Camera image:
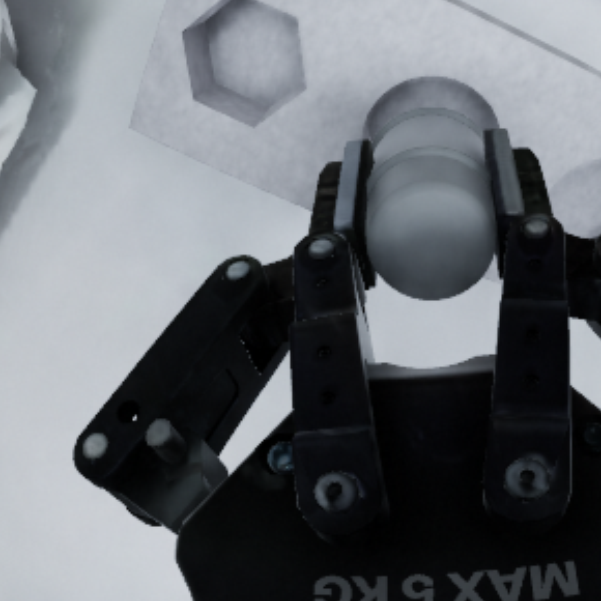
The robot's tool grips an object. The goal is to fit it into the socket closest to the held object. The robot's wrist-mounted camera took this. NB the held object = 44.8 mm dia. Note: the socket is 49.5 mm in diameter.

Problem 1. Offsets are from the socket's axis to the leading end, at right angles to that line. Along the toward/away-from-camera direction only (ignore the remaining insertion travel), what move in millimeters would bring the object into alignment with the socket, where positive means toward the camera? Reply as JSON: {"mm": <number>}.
{"mm": 5.7}

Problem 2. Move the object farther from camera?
No

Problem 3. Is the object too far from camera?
Yes

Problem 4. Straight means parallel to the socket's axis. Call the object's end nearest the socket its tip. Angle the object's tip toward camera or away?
toward

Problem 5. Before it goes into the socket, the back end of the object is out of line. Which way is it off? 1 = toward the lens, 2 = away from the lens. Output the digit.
1

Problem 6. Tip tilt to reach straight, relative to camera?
11° toward the camera.
